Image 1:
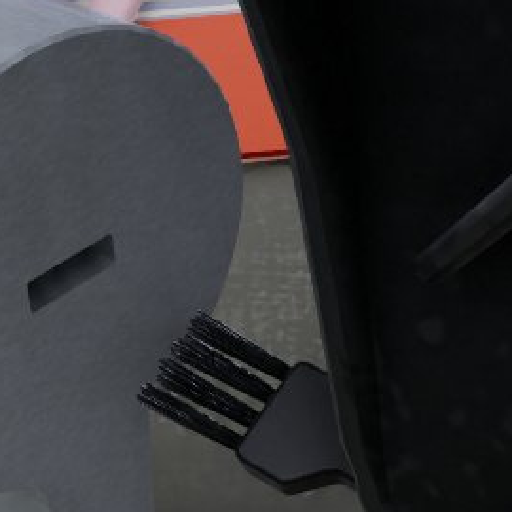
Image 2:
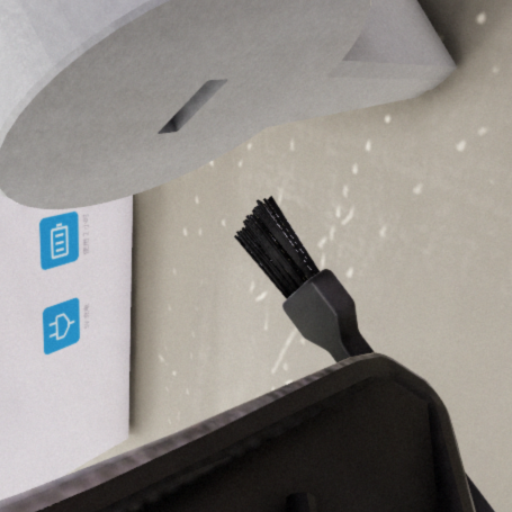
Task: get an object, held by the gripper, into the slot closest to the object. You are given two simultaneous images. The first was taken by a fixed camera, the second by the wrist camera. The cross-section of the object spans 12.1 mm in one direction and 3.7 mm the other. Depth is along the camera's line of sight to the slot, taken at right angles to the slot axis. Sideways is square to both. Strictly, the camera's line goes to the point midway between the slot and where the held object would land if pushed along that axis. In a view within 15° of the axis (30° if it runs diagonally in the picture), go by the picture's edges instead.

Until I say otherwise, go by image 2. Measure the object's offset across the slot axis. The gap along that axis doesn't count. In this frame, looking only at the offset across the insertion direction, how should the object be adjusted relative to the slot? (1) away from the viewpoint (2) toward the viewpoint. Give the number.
2
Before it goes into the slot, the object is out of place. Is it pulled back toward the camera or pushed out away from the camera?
Pushed out
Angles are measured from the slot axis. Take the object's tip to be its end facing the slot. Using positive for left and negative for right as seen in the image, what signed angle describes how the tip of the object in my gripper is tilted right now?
8°
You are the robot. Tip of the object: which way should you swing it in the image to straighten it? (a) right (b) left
a
